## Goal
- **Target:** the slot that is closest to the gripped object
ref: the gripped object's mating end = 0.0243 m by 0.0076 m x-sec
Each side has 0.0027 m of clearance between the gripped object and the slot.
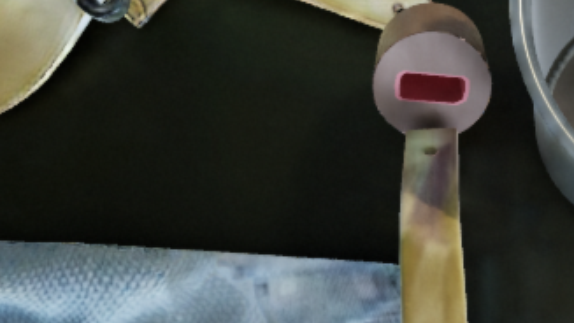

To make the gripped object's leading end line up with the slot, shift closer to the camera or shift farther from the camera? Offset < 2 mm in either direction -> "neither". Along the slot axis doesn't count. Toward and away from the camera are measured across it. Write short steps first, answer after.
Leading end at (431, 133), slot at (432, 88)
Gap along the axis ≈ 5.2 mm
Pushed straight in, it lands at (431, 127)
Its miss has a component of 39.4 px farther from the camera
Scale that way ≈ 1.95 px/mm
Offset = 39.4 / 1.95 = 20.2 mm
Answer: closer

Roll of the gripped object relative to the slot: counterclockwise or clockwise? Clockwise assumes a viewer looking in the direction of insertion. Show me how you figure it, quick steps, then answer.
Across its leading end, its midline runs from (406, 134) to (457, 131)
Matched to the slot, that would run from (406, 131) to (457, 135)
So it's rolled about 10° counterclockwise
Answer: counterclockwise
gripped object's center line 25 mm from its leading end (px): (432, 162)
